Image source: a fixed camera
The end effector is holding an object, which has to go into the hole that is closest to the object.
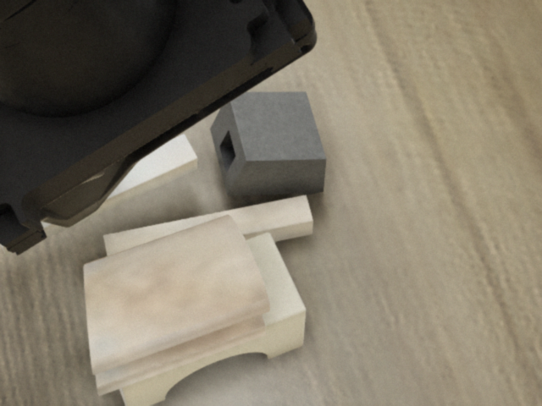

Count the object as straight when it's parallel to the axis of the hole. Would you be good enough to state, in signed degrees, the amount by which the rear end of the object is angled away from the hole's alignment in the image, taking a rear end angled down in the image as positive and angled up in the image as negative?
+22.9°
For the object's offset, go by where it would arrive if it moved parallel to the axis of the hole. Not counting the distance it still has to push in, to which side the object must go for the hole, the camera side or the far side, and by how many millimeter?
To the camera side, 5.5 mm.
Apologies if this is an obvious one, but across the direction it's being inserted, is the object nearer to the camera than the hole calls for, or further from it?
further
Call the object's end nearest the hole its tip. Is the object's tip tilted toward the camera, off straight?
Yes.
